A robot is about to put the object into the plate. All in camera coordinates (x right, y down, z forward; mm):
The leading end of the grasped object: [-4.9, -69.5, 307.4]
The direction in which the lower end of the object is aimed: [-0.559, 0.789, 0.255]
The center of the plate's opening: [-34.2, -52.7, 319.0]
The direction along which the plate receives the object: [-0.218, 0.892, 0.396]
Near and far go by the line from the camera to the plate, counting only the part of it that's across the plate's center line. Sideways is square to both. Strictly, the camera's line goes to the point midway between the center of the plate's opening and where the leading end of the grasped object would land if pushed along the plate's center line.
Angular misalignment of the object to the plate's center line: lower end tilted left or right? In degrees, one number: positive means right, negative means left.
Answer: -22

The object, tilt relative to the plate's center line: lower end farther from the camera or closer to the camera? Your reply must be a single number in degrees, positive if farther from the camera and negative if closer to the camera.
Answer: -5

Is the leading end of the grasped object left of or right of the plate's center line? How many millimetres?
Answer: right, 24.2 mm

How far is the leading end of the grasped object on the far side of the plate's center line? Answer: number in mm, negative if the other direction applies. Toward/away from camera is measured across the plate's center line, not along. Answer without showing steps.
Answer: -4.1
